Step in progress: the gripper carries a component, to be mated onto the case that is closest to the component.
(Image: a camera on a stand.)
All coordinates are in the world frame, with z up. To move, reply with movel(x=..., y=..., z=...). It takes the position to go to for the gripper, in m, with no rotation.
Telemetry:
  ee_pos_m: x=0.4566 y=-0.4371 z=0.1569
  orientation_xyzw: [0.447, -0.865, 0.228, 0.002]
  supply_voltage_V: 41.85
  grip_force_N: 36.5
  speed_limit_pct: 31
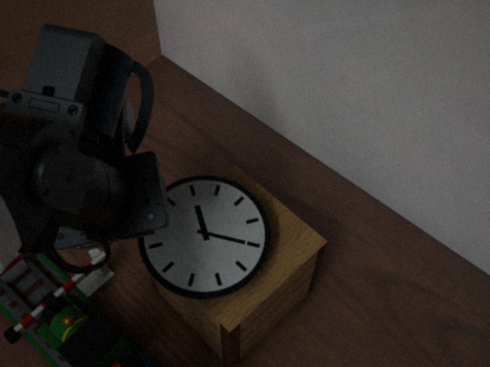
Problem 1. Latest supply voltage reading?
41.85 V

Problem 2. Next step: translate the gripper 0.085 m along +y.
movel(x=0.4566, y=-0.3521, z=0.1569)
